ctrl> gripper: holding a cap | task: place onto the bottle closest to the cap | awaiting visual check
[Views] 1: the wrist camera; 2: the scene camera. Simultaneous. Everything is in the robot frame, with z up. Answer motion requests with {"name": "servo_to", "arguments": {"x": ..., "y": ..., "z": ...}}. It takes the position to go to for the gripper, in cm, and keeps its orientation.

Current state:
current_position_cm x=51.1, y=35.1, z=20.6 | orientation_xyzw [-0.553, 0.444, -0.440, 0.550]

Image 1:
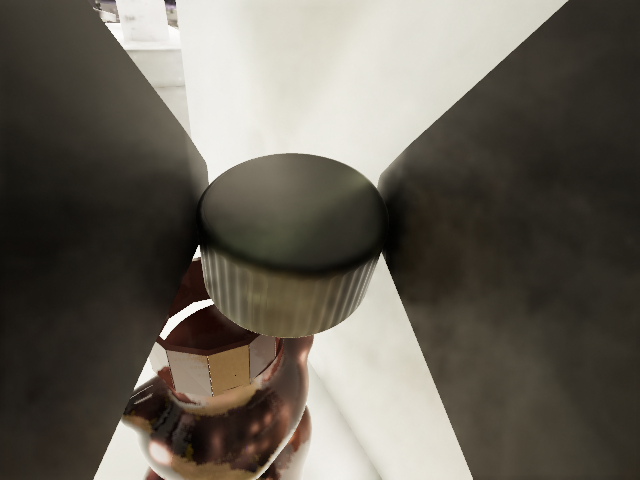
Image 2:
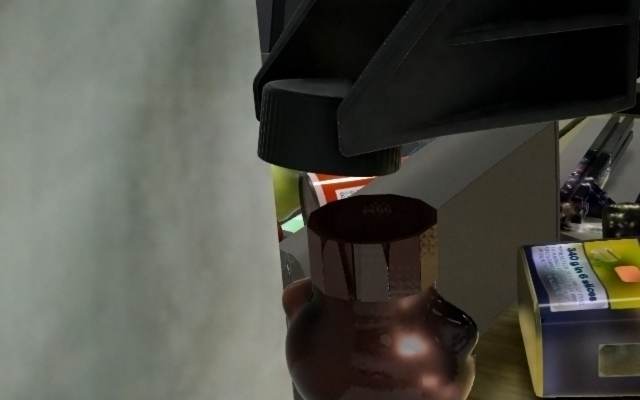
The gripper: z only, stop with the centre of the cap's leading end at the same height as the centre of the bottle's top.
{"name": "servo_to", "arguments": {"x": 51.1, "y": 35.1, "z": 19.5}}
